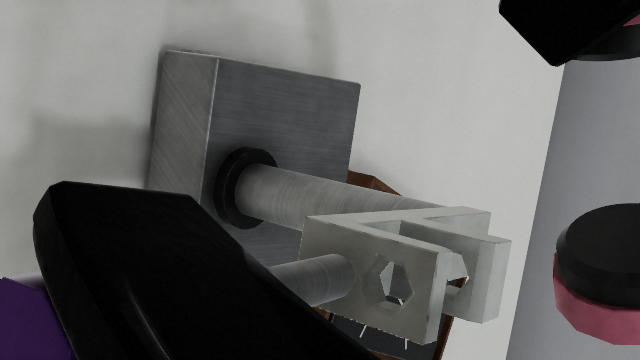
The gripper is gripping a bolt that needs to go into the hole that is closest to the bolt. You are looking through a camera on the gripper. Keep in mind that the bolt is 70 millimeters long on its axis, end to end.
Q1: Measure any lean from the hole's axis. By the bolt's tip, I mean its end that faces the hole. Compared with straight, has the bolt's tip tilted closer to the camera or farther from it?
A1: Farther from the camera.

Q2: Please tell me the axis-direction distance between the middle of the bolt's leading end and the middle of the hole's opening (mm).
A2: 10.4

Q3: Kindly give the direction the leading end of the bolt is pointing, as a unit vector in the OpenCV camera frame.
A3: [0.51, -0.02, 0.86]

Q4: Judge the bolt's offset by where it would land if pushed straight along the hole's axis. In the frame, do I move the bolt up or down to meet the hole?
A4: down

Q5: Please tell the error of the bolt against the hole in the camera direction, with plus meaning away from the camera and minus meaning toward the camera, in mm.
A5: +2.0 mm

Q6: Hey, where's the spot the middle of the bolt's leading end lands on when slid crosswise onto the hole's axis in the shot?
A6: (355, 291)

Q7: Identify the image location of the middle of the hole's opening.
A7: (385, 285)

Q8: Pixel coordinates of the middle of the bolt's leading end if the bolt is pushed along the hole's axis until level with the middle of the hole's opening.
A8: (373, 268)

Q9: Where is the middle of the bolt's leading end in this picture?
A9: (343, 274)

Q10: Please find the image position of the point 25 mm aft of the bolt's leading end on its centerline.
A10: (264, 294)
